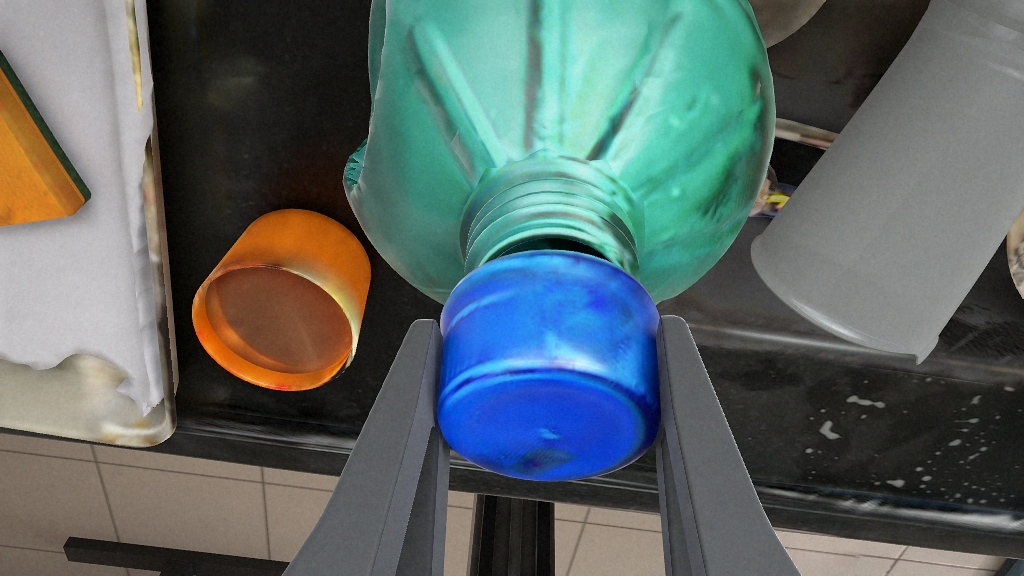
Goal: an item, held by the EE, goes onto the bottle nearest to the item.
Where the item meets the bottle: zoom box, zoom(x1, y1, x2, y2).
zoom(410, 200, 710, 500)
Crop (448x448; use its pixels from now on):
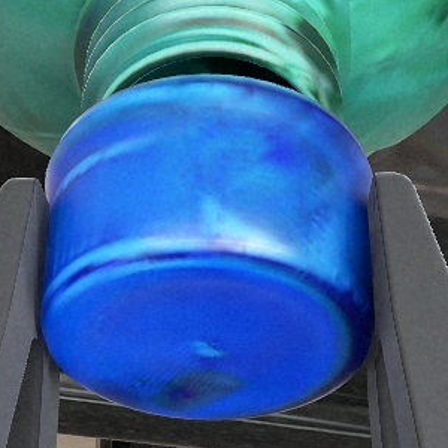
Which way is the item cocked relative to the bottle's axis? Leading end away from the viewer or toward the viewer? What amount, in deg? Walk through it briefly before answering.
If it were straight, the item would be seen about 39° from end-on
It's seen about 51° from end-on
Its back end leans 51 - 39 = 12° away from the viewer, so its leading end points toward the viewer
Answer: Toward, 12°
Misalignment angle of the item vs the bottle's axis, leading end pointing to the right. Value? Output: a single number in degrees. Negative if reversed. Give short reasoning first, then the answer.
Leading end at [208, 184]
20 mm back along its center line: [206, 345]
If it were straight, that would be at [208, 318]
The difference has a component of 2.9 px to the left
At about 10.56 px/mm, that's 2.9 / 10.56 = 0.3 mm
Its back end leans asin(0.3 / 20) = 1° that way, so its leading end points to the right
Answer: 1
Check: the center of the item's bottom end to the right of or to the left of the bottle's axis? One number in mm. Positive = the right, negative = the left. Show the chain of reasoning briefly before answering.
Leading end at [208, 184], bottle at [211, 150]
Gap along the axis ≈ 6.0 mm
Pushed straight on, it lands at [208, 150]
Its miss has a component of 3.2 px to the left
Scale that way ≈ 8.9 px/mm
Offset = 3.2 / 8.9 = 0.4 mm
Answer: -0.4
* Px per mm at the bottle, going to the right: 8.9
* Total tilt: 12°
